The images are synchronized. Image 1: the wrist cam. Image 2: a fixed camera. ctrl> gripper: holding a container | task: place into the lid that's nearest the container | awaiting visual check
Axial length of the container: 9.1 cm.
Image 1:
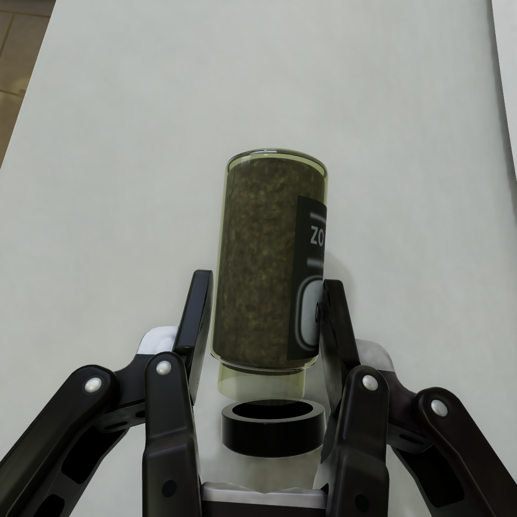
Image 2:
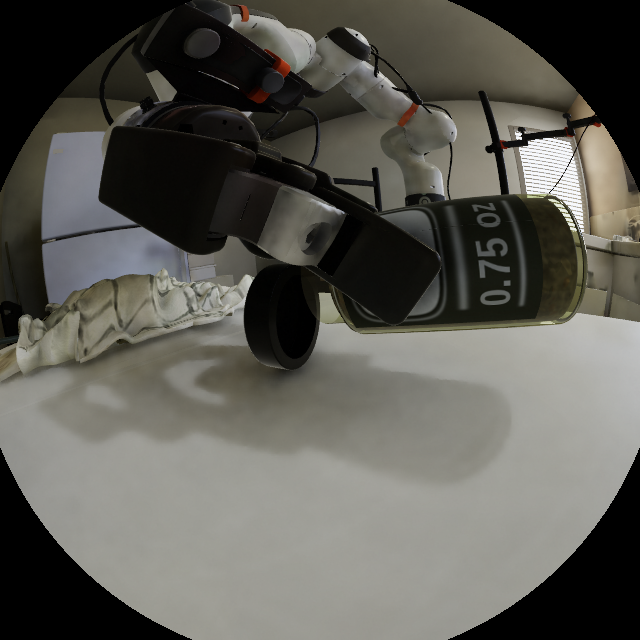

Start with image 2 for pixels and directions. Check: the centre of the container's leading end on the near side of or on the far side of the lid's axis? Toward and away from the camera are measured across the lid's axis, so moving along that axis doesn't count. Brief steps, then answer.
Image 2: leading end at (325, 281), lid at (299, 316)
Image 1: leading end at (260, 388), lid at (272, 408)
Let g be the gap along the axis, d the offset away from image 2's camera, and s the offset downward in image 2
s ≈ -14.8 mm
In image 2 it looks 9.7 mm out along the axis: 0.88 g + 0.47 d + 0.04 s = 9.7
In image 1 it looks -4.5 mm across the axis (right is positive): -0.99 d + 0.15 s = -4.5
Solving: g = 10.5 mm, d = 2.3 mm
Answer: Far side
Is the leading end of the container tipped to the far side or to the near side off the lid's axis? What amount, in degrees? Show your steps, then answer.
If it were straight, the container would be seen about 68° from end-on
It's seen about 61° from end-on
Its rear end leans 68 - 61 = 7° to the near side, so its leading end points to the far side
Answer: Far side, 7°
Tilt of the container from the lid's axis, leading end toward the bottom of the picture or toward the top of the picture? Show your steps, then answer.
Leading end at (325, 281)
50 mm back along its center line: (454, 265)
If it were straight, that would be at (454, 283)
The difference has a component of 16.4 px toward the top of the picture
At about 2.85 px/mm, that's 16.4 / 2.85 = 5.8 mm
Its rear end leans asin(5.8 / 50) = 7° that way, so its leading end points toward the bottom of the picture
Answer: Down
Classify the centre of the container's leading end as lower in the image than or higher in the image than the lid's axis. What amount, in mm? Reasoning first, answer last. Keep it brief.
Leading end at (325, 281), lid at (299, 316)
Gap along the axis ≈ 10.4 mm
Pushed straight in, it lands at (302, 281)
Its miss has a component of 35.5 px toward the top of the picture
Scale that way ≈ 2.39 px/mm
Offset = 35.5 / 2.39 = 14.9 mm
Answer: Higher, 14.9 mm
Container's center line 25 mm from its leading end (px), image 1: (265, 325)
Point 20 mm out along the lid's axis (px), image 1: (270, 359)
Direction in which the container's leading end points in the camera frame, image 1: [-0.08, 0.99, -0.09]
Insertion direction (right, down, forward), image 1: [0.03, 0.97, -0.23]
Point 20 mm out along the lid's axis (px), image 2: (345, 319)
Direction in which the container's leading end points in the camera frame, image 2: [-0.86, 0.05, 0.52]
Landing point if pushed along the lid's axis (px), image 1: (261, 417)
